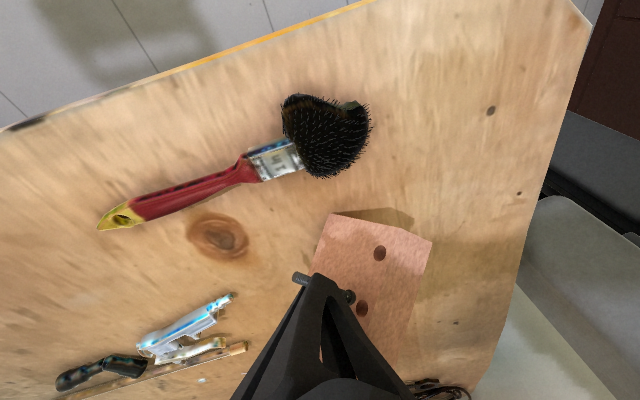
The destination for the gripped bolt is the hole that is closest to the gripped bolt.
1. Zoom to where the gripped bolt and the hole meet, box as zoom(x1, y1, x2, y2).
zoom(310, 250, 410, 350)
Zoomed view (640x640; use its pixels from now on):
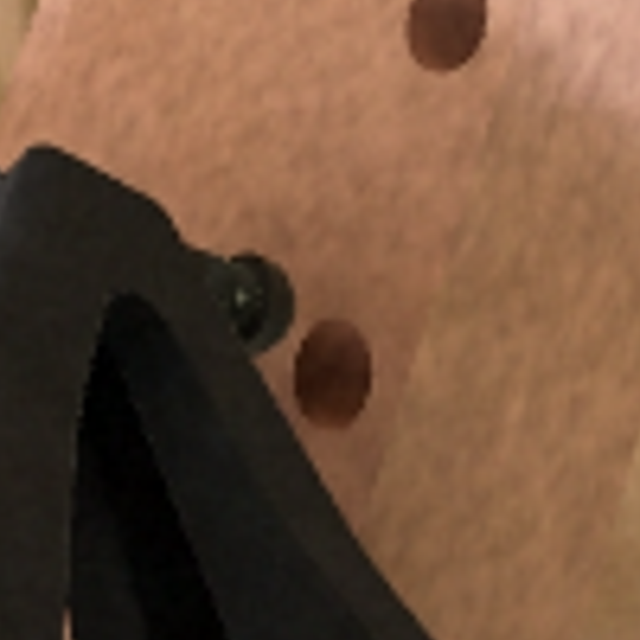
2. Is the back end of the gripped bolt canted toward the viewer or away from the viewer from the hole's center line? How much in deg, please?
2° away
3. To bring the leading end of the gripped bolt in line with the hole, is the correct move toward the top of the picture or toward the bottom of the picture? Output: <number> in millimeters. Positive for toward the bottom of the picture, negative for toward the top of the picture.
4
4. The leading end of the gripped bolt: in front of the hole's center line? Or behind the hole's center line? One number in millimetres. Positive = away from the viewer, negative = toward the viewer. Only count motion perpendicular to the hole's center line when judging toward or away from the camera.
-4
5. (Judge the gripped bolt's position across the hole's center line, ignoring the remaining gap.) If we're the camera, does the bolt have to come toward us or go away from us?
away from us
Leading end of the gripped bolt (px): (271, 312)
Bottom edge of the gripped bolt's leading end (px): (259, 360)
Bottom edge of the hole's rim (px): (323, 432)
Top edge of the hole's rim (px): (339, 316)
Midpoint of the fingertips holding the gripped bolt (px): (63, 202)
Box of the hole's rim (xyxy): [293, 315, 372, 433]
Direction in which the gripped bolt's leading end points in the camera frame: [0.78, 0.44, 0.45]
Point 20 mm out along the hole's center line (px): (173, 341)
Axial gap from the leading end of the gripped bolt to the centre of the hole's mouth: 12 mm
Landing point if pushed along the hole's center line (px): (365, 333)
